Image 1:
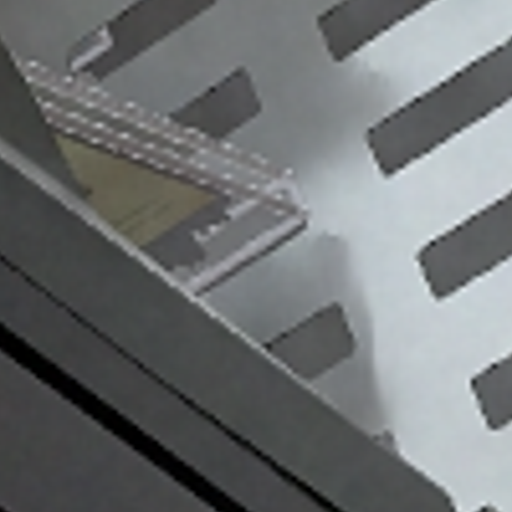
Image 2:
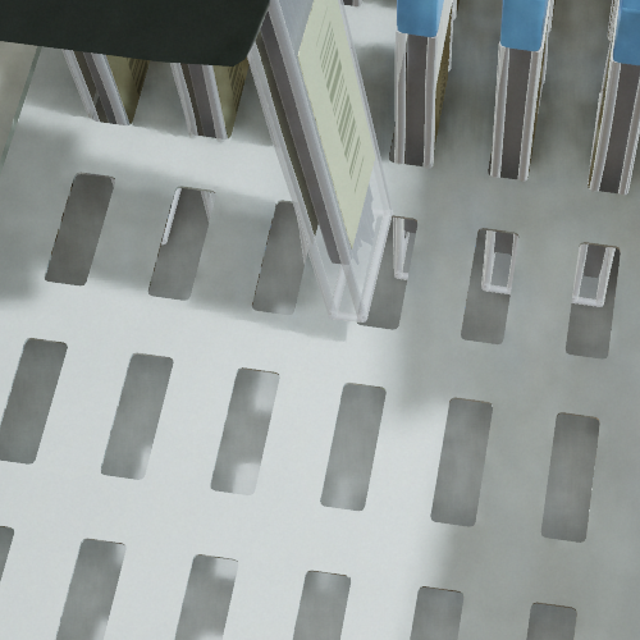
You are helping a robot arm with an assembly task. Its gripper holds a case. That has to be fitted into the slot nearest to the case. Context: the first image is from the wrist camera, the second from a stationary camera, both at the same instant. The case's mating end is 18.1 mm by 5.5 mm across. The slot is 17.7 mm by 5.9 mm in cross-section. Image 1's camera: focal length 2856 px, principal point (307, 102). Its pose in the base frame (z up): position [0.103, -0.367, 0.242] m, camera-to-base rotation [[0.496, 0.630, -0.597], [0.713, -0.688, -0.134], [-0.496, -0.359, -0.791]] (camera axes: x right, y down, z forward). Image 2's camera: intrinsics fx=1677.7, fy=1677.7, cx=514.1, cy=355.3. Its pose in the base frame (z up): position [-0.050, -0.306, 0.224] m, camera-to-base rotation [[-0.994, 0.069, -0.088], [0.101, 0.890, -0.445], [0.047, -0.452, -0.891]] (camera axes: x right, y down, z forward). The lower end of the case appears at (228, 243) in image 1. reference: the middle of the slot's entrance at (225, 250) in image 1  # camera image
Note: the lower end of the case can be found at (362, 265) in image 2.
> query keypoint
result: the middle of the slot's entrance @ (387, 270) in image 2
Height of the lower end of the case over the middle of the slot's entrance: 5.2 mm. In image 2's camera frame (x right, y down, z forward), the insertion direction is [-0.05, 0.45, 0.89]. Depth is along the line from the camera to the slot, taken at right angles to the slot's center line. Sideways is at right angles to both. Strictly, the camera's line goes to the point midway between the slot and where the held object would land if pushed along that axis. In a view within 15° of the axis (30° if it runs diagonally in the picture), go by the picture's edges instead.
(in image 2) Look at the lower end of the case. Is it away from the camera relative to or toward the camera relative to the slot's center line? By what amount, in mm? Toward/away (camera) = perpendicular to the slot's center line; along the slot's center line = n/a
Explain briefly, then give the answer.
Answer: Image 2: leading end at (362, 265), slot at (387, 270)
Image 1: leading end at (228, 243), slot at (225, 250)
Let g be the gap along the axis, d the offset away from image 2's camera, and s the offset to the right in image 2
s ≈ -3.4 mm
In image 2 it looks 0.8 mm out along the axis: 0.5 g + 0.87 d + 0.01 s = 0.8
In image 1 it looks -0.7 mm across the axis (down is positive): 0.94 d - 0.33 s = -0.7
Solving: g = 5.0 mm, d = -1.9 mm
Answer: toward, 1.9 mm
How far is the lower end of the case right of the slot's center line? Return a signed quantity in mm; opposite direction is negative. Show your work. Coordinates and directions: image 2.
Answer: Leading end at (362, 265), slot at (387, 270)
Gap along the axis ≈ 5.2 mm
Pushed straight in, it lands at (363, 284)
Its miss has a component of 25.0 px left
Scale that way ≈ 7.44 px/mm
Offset = 25.0 / 7.44 = 3.4 mm
Answer: -3.4
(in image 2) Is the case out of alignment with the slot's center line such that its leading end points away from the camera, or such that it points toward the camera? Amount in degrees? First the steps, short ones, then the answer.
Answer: Leading end at (362, 265)
30 mm back along its center line: (322, 122)
If it were straight, that would be at (353, 136)
The difference has a component of 17.0 px away from the camera
At about 7.15 px/mm, that's 17.0 / 7.15 = 2.4 mm
Its tail end leans asin(2.4 / 30) = 5° that way, so its leading end points toward the camera
Answer: toward, 5°
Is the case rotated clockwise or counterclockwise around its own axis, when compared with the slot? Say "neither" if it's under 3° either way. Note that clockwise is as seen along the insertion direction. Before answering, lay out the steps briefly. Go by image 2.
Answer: Across its leading end, its midline runs from (342, 263) to (381, 267)
Matched to the slot, that would run from (342, 264) to (381, 267)
So it's rolled about 2° clockwise
Answer: neither
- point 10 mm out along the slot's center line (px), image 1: (169, 216)
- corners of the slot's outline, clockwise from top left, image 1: (142, 273), (290, 178), (310, 227), (160, 323)
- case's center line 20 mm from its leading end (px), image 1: (109, 200)
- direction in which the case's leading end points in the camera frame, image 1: [0.49, 0.23, 0.84]
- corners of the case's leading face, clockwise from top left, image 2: (356, 208), (395, 211), (367, 325), (327, 321)
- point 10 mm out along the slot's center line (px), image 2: (386, 232)
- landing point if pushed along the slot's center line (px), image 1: (256, 261)
